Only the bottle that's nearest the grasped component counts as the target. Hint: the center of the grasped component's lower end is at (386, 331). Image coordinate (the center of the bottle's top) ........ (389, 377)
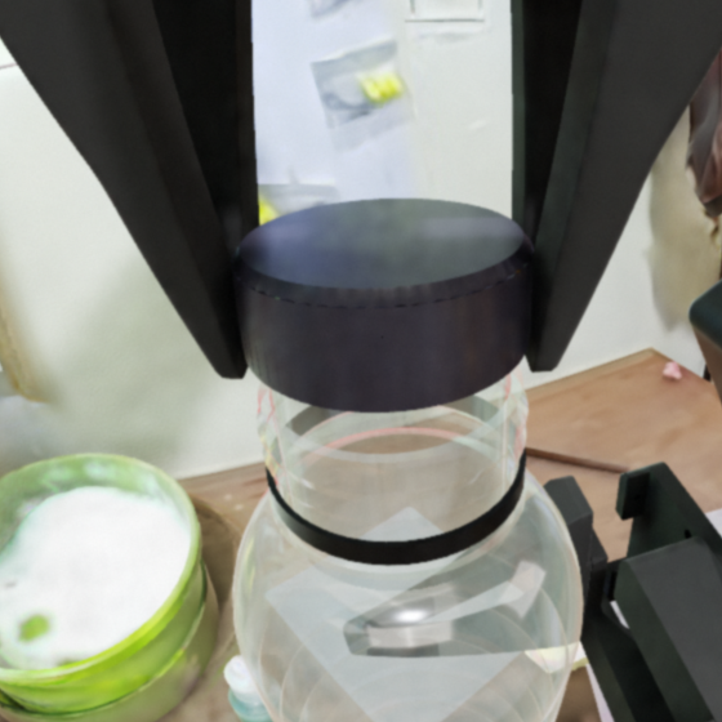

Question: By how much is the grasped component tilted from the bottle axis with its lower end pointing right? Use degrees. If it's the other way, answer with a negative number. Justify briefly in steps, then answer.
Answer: Lower end at (386, 331)
10 mm back along its center line: (382, 262)
If it were straight, that would be at (381, 262)
The difference has a component of 0.7 px right
At about 7.74 px/mm, that's 0.7 / 7.74 = 0.1 mm
Its rear end leans asin(0.1 / 10) = 1° that way, so its lower end points left
So: -1
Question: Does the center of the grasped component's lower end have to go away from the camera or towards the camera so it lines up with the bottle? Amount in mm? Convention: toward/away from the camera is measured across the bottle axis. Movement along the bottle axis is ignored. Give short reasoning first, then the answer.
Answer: Lower end at (386, 331), bottle at (389, 377)
Gap along the axis ≈ 6.2 mm
Pushed straight on, it lands at (388, 370)
Its miss has a component of 6.7 px away from the camera
Scale that way ≈ 3.72 px/mm
Offset = 6.7 / 3.72 = 1.8 mm
So: towards, 1.8 mm
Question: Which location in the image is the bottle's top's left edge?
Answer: (258, 383)
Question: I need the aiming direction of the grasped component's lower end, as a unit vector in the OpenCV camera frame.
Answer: [0.03, 0.94, 0.33]
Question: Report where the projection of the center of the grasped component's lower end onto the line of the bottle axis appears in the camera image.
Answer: (387, 337)
